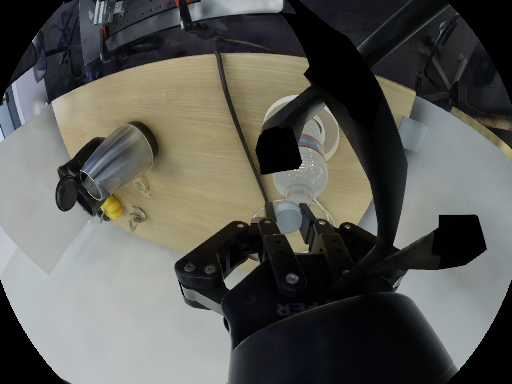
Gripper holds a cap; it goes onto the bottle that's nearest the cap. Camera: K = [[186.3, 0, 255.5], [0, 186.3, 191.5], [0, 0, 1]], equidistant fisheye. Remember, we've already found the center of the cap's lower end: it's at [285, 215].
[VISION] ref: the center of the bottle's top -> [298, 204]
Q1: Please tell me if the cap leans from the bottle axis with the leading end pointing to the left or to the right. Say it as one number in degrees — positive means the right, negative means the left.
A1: -14

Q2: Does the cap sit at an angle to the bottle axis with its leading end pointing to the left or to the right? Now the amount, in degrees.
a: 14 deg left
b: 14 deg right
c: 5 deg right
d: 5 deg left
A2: a

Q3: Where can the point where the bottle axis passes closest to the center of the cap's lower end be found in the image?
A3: [297, 214]

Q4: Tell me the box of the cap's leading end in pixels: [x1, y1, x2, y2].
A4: [269, 200, 301, 228]

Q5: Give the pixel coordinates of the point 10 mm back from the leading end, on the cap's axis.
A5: [287, 221]

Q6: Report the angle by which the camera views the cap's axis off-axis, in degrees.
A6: 32

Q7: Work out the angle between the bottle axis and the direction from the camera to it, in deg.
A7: 43

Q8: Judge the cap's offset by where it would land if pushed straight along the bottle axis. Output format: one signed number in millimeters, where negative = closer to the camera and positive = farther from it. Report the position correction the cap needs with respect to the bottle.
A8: -2.2

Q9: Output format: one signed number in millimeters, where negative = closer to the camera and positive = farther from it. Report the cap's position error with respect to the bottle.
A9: 2.2

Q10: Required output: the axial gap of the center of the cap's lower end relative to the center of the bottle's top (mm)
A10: 13.7

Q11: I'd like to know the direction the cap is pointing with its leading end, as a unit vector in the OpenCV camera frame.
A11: [-0.01, -0.41, 0.91]

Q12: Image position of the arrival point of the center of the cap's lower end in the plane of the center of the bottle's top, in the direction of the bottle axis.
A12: [287, 204]

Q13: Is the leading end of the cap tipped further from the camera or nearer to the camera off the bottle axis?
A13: Further

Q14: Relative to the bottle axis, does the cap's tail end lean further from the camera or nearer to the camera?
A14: Nearer

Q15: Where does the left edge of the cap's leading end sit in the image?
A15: [269, 215]
